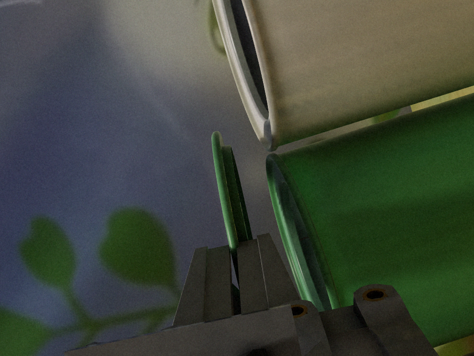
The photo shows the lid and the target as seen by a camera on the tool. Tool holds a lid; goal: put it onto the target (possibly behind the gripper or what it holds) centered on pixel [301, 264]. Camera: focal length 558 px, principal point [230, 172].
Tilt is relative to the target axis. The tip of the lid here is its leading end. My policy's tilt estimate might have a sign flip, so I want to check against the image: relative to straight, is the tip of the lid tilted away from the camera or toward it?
The tip is tilted toward the camera.
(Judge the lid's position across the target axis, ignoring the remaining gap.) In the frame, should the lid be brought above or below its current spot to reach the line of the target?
Below
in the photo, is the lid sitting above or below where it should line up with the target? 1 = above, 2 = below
1
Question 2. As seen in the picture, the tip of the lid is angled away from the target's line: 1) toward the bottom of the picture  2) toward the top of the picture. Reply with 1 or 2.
1
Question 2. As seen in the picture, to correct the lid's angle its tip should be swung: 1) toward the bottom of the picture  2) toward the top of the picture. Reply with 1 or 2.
2
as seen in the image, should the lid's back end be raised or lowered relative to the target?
it should be lowered.
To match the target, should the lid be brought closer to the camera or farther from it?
Farther
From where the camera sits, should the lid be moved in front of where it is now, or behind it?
behind
